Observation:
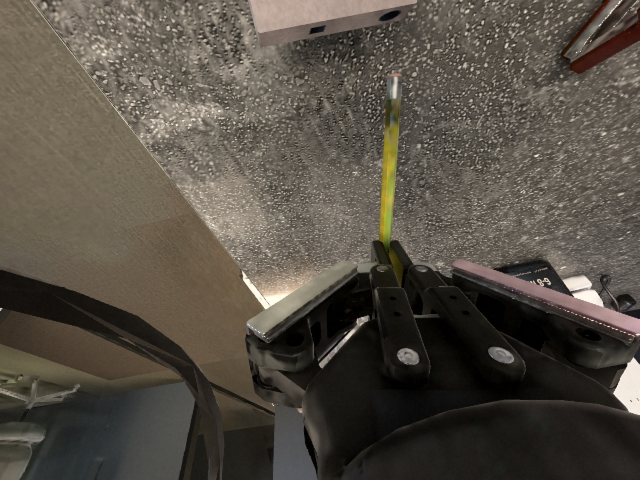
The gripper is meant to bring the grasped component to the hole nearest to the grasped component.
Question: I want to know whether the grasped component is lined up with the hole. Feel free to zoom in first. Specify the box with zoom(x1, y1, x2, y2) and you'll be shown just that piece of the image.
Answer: zoom(280, 0, 480, 200)
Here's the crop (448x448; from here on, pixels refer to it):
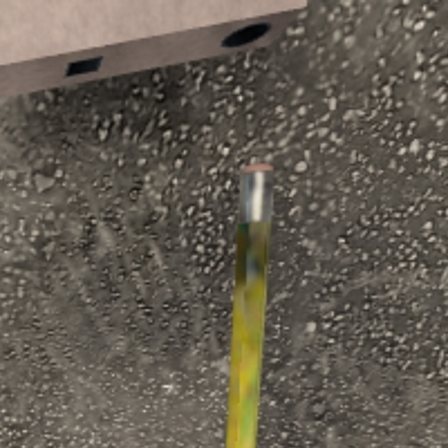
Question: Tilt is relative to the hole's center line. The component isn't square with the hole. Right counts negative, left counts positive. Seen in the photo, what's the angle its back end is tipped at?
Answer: 10.5°
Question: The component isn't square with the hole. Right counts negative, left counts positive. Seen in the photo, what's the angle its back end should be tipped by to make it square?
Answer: -10.5°
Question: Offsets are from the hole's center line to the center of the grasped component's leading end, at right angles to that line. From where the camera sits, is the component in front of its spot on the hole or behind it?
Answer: behind
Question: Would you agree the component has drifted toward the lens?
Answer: No
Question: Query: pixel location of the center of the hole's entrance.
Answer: (246, 35)
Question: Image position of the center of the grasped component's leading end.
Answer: (256, 165)
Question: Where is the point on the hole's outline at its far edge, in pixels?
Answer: (246, 43)
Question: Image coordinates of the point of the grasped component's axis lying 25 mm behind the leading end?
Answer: (248, 287)
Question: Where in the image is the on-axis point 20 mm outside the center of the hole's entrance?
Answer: (257, 147)
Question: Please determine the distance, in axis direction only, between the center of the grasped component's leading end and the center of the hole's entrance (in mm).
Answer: 23 mm
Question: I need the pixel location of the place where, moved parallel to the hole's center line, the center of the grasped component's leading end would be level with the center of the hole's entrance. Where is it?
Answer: (243, 44)
